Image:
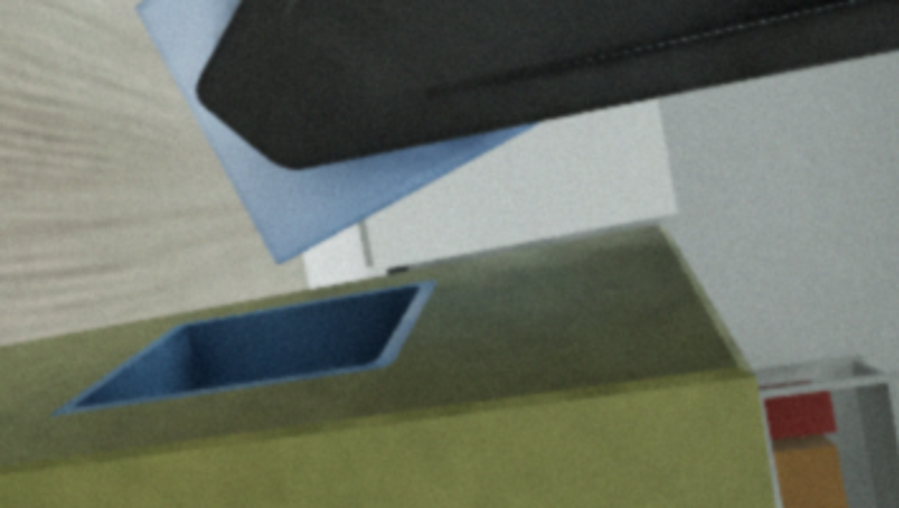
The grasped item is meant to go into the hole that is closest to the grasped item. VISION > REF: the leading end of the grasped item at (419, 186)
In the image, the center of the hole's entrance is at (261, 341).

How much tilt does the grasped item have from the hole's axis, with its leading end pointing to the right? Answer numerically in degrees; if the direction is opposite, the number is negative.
15
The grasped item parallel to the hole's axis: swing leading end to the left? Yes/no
yes
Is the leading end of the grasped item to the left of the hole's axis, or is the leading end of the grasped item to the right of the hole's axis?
right
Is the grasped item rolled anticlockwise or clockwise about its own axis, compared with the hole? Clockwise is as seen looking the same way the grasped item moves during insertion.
anticlockwise
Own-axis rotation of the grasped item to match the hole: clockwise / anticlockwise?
clockwise
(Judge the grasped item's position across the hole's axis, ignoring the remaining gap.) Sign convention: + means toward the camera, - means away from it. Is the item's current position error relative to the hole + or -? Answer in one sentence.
The error is -.
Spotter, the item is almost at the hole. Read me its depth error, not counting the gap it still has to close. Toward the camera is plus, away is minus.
-2.5 mm
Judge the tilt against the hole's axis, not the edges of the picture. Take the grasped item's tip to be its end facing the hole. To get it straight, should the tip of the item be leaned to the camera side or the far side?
Lean it 6° to the far side.
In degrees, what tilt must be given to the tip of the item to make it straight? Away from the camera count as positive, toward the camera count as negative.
+6°
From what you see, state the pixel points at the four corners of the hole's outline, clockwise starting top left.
(65, 410), (184, 326), (424, 283), (375, 363)
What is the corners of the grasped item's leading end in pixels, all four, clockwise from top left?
(272, 269), (313, 240), (537, 120), (572, 109)
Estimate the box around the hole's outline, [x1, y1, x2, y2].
[65, 283, 424, 410]
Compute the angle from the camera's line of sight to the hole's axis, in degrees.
78
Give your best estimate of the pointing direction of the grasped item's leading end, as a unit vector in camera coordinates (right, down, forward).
[0.48, 0.88, 0.06]
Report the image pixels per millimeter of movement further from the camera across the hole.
2.2
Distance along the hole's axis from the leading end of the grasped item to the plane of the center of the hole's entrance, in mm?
12.0 mm
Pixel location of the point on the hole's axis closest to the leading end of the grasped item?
(234, 233)
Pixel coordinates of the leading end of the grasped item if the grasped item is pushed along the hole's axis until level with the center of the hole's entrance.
(442, 294)
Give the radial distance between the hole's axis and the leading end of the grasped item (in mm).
20.5
